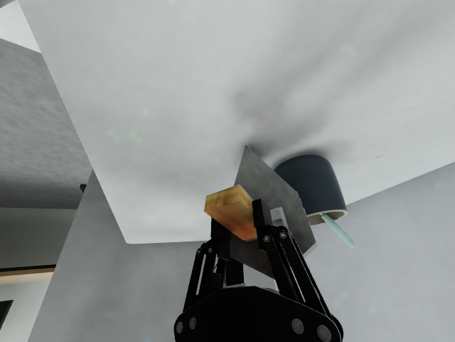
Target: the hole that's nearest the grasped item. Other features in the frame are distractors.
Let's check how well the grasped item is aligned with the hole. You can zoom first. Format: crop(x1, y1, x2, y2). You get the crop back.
crop(190, 180, 300, 290)
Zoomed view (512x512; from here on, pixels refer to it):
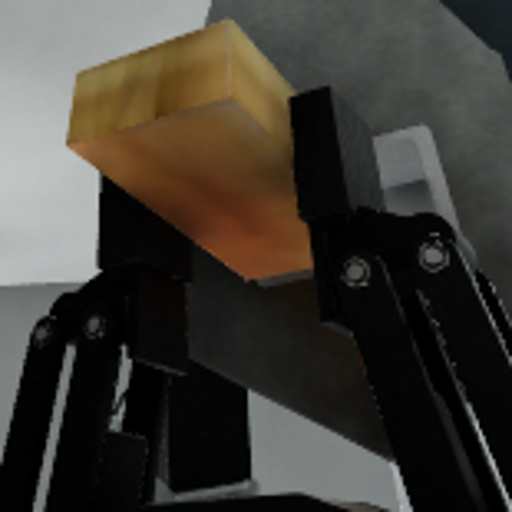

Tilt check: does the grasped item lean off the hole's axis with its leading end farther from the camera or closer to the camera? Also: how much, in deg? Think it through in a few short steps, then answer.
Leading end at [311, 233]
50 mm back along its center line: [178, 111]
If it were straight, that would be at [201, 182]
The difference has a component of 57.6 px farther from the camera
At about 5.78 px/mm, that's 57.6 / 5.78 = 10.0 mm
Its back end leans asin(10.0 / 50) = 12° that way, so its leading end points closer to the camera
Final answer: Closer, 12 degrees

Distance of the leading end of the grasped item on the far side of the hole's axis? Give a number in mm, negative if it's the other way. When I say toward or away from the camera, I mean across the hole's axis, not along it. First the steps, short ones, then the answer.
Leading end at [311, 233], hole at [342, 206]
Gap along the axis ≈ 3.4 mm
Pushed straight in, it lands at [317, 235]
Its miss has a component of 11.0 px farther from the camera
Scale that way ≈ 4.99 px/mm
Offset = 11.0 / 4.99 = 2.2 mm
Final answer: 2.2

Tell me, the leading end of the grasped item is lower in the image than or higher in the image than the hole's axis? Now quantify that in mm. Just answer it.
Lower, 7.4 mm

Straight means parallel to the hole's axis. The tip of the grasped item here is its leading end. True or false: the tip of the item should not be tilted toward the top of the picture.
False

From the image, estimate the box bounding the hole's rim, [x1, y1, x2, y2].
[253, 135, 444, 276]

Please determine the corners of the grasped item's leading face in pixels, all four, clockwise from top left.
[244, 214], [377, 183], [389, 255], [246, 282]

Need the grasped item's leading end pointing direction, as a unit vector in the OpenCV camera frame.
[0.53, 0.60, 0.61]

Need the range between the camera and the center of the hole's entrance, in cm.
16.5 cm

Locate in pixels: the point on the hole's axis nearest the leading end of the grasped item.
[337, 203]
